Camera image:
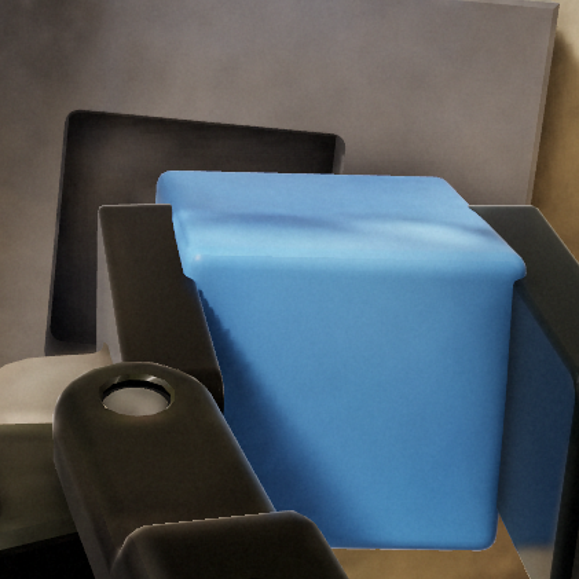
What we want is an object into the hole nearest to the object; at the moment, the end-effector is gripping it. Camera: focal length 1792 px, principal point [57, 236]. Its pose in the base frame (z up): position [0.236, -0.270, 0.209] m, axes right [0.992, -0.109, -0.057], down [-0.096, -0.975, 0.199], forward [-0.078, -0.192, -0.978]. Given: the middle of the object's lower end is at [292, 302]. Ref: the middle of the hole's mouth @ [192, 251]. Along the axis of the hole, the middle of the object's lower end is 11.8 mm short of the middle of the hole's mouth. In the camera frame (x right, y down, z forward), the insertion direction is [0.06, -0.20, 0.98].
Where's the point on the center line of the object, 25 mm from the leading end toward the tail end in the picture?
[338, 390]

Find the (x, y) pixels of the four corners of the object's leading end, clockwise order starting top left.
[156, 166], [447, 173], [422, 430], [142, 425]

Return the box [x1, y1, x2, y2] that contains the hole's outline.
[43, 108, 347, 391]

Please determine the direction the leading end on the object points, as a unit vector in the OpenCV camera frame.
[-0.04, -0.28, 0.96]

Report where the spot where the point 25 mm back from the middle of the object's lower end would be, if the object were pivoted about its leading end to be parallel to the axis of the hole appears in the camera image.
[312, 368]

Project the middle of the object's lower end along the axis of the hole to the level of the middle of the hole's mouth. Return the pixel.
[284, 276]

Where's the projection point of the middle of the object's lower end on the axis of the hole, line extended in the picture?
[194, 275]

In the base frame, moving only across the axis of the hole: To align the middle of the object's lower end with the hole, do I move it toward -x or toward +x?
-x

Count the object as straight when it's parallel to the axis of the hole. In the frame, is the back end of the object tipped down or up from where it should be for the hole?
down

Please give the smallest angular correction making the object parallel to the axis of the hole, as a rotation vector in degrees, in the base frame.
[-5, -5, 0]

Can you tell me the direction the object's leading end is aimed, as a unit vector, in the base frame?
[-0.08, 0.09, -0.99]

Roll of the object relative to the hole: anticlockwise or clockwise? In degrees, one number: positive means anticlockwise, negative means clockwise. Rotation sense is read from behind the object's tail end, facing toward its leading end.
3

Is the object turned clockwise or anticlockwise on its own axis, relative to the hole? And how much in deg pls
Anticlockwise, 3 degrees

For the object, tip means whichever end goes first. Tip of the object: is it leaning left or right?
Left.

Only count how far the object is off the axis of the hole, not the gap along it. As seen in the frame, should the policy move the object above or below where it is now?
Above

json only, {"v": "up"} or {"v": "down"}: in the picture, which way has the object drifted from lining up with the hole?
{"v": "down"}

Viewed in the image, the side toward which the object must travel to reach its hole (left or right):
Left

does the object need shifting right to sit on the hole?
no
